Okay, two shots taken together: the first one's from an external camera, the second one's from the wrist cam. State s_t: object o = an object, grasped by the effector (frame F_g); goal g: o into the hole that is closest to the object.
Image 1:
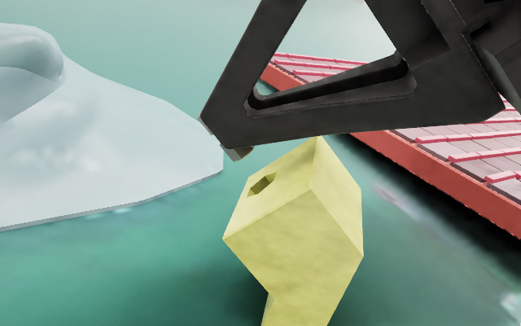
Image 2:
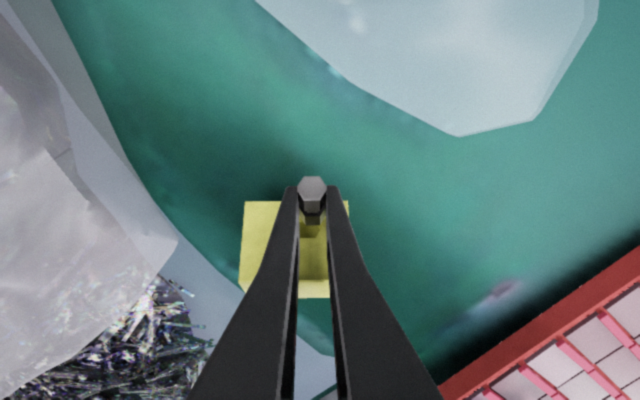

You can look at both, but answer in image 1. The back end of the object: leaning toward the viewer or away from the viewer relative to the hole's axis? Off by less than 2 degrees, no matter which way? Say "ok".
ok
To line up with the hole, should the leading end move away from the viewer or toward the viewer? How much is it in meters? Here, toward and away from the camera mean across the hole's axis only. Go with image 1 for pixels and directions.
0.001 m toward
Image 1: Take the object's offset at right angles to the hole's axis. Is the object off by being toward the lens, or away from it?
Away from the lens, 1 mm.
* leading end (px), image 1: (245, 153)
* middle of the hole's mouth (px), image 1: (261, 184)
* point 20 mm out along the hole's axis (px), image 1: (224, 138)
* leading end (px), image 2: (312, 215)
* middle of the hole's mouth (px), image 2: (306, 223)
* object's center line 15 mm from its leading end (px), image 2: (312, 194)
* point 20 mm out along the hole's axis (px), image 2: (305, 199)
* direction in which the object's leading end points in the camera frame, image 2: [0.00, 0.46, 0.89]
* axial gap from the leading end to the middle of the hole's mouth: 0.011 m
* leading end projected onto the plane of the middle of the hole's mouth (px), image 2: (312, 227)
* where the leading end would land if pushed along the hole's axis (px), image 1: (266, 179)
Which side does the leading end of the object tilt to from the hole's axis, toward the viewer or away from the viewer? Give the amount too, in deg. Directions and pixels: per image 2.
1 degree toward
